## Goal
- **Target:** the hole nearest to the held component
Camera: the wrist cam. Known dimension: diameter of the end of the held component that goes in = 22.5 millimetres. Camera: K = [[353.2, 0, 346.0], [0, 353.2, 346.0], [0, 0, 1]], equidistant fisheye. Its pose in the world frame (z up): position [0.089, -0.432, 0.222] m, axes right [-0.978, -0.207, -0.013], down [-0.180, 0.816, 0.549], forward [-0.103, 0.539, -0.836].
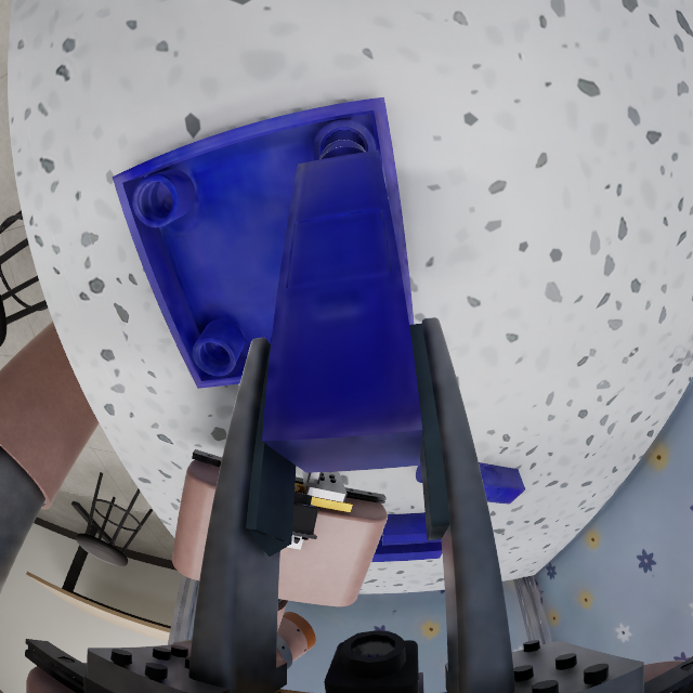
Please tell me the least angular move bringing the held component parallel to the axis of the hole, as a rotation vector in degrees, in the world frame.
[24, 7, 0]

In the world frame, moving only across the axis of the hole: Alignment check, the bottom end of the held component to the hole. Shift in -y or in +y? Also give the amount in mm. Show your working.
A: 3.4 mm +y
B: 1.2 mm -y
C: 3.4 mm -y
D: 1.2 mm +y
Move right ≈ -0.5 mm, along [-0.98, -0.21, 0.00]
Move down in the image ≈ -3.6 mm, along [-0.21, 0.98, 0.00]
y: -0.5 × -0.21 + -3.6 × 0.98 = -3.4 mm
Final answer: C

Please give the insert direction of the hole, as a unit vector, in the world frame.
[0.00, 0.00, -1.00]

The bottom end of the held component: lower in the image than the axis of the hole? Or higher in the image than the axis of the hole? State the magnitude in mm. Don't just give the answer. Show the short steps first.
Leading end at (343, 159), hole at (344, 149)
Gap along the axis ≈ 27.9 mm
Pushed straight in, it lands at (345, 156)
Its miss has a component of 6.7 px down in the image
Scale that way ≈ 1.85 px/mm
Offset = 6.7 / 1.85 = 3.6 mm
Final answer: 3.6 mm lower

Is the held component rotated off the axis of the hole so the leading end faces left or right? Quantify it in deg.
2 degrees left

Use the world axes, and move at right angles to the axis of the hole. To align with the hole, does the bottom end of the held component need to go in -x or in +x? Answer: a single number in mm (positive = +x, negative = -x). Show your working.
Move right ≈ -0.5 mm, along [-0.98, -0.21, 0.00]
Move down in the image ≈ -3.6 mm, along [-0.21, 0.98, 0.00]
x: -0.5 × -0.98 + -3.6 × -0.21 = 1.2 mm
Final answer: 1.2

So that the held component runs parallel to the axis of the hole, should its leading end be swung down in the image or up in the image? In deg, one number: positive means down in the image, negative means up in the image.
25

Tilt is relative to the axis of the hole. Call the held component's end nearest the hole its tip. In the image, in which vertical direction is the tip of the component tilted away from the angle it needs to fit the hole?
Up

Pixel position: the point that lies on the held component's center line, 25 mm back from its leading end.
(344, 188)

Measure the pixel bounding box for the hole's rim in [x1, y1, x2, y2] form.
[319, 126, 368, 173]

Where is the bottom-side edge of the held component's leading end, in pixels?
(343, 178)

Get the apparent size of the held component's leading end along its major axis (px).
47

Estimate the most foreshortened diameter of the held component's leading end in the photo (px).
39

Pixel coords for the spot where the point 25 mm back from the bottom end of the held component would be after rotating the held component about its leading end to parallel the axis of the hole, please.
(342, 162)

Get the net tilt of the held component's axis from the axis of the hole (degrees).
25
